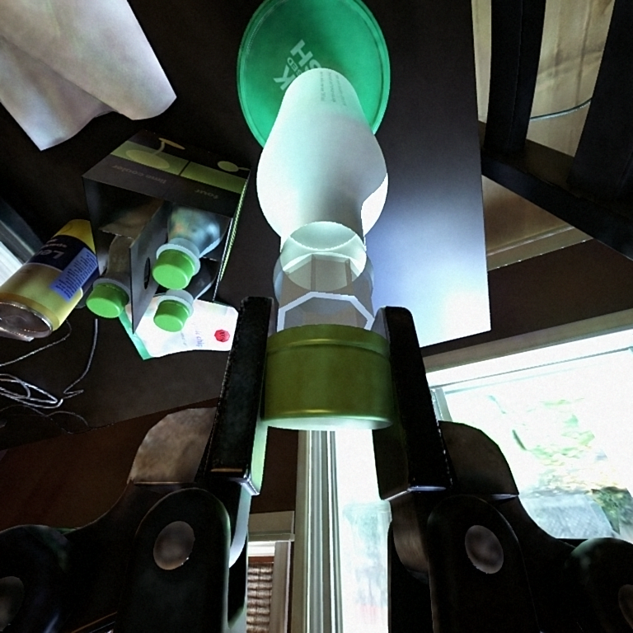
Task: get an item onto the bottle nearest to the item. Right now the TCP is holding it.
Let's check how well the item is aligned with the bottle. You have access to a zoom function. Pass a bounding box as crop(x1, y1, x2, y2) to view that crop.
crop(210, 280, 420, 490)
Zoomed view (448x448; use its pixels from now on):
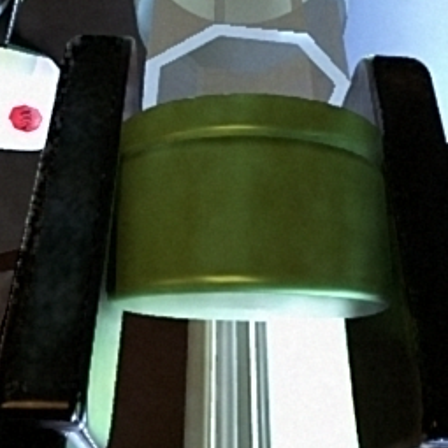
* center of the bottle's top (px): (243, 99)
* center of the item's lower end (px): (247, 146)
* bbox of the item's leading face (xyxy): [114, 92, 382, 183]
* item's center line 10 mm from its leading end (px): (246, 243)
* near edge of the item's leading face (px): (245, 92)
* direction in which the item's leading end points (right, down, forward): [0.02, -0.90, 0.43]
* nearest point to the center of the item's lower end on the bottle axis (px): (243, 129)
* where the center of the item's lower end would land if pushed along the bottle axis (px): (246, 116)
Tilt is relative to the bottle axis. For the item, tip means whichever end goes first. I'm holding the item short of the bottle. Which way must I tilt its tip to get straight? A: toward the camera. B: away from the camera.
B
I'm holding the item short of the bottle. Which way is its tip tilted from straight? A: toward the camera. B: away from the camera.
A
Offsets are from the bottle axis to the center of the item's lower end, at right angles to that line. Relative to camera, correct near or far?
Near
